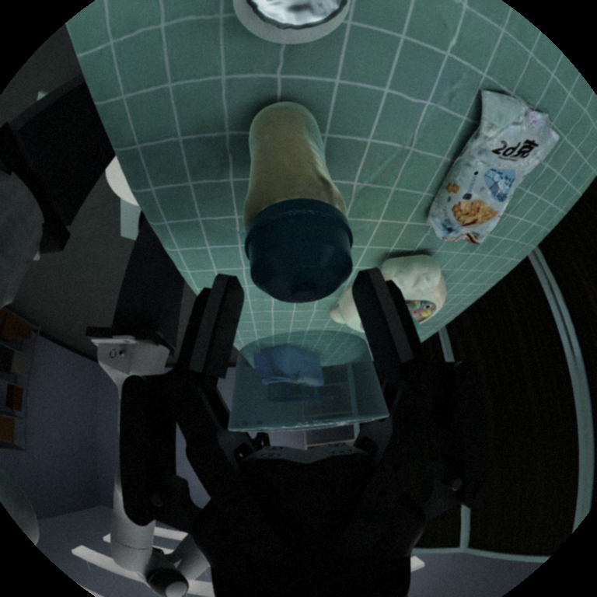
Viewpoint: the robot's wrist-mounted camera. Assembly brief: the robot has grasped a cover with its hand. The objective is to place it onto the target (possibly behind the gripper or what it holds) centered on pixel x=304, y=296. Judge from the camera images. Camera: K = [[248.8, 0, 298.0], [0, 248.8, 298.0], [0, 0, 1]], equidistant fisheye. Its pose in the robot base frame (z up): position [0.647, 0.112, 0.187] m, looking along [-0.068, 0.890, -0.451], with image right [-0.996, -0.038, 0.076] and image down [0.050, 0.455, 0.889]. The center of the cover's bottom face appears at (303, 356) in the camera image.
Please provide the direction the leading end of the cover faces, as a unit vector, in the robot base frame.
[0.00, 0.07, -1.00]
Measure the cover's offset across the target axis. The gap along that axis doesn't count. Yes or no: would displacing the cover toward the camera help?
Yes
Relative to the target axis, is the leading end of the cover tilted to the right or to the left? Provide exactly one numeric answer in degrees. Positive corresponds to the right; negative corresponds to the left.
0
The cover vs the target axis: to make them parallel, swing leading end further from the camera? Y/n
No
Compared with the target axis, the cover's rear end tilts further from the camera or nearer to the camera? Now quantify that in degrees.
Nearer, 4°
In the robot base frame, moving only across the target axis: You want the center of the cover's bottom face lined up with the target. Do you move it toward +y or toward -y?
-y
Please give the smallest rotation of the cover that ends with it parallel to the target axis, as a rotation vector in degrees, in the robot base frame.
[-4, 0, 0]
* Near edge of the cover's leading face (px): (299, 330)
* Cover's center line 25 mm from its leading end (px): (308, 424)
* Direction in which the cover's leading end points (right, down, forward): [-0.07, -0.85, 0.52]
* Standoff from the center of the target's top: 23.4 mm
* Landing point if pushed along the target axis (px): (298, 299)
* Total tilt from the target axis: 4°
